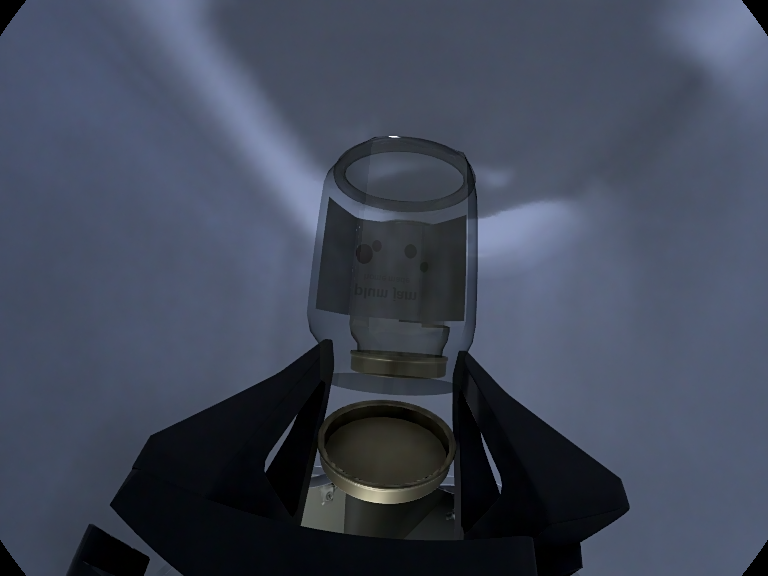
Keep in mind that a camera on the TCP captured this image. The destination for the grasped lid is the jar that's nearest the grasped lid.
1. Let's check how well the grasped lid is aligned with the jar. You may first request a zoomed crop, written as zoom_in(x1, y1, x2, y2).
zoom_in(260, 280, 540, 560)
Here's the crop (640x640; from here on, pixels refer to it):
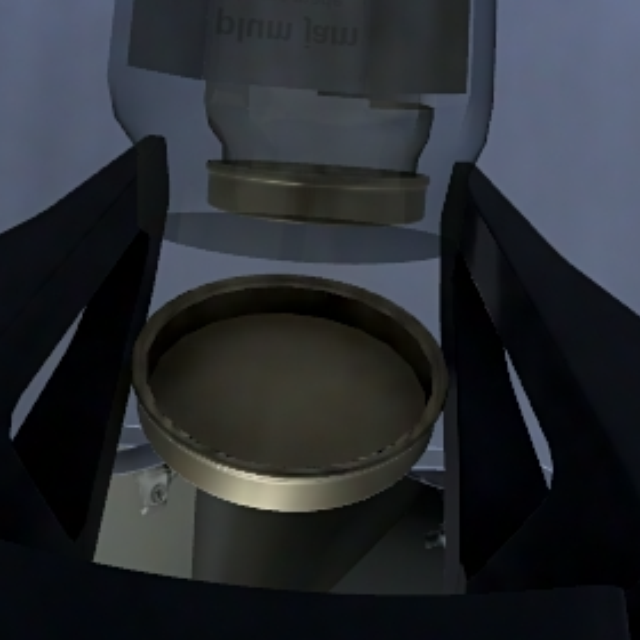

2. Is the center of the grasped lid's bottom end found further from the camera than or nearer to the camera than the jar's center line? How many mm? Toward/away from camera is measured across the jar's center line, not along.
14 mm further

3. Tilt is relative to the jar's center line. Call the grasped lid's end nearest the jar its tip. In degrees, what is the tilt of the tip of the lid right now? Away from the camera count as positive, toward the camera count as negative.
-21.7°

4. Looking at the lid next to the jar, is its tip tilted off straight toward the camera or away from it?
Its tip is tilted off toward the camera.

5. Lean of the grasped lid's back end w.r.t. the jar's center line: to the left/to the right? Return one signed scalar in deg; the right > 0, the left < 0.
-0.4

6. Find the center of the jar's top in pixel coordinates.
(298, 233)

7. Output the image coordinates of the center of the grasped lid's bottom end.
(291, 356)

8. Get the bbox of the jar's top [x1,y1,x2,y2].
[136, 211, 459, 264]

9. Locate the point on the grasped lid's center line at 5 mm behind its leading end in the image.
(288, 380)

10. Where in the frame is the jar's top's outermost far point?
(300, 215)

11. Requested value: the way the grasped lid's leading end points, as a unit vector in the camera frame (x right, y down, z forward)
[0.06, -0.97, -0.22]

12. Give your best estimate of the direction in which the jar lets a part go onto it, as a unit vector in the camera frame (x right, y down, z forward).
[0.07, -0.99, 0.15]

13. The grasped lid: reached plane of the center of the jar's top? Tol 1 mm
no

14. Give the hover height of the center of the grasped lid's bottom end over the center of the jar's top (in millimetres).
21

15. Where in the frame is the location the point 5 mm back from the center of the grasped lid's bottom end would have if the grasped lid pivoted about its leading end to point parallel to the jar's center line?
(288, 387)

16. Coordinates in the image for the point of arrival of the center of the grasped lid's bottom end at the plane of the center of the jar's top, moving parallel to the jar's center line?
(301, 220)
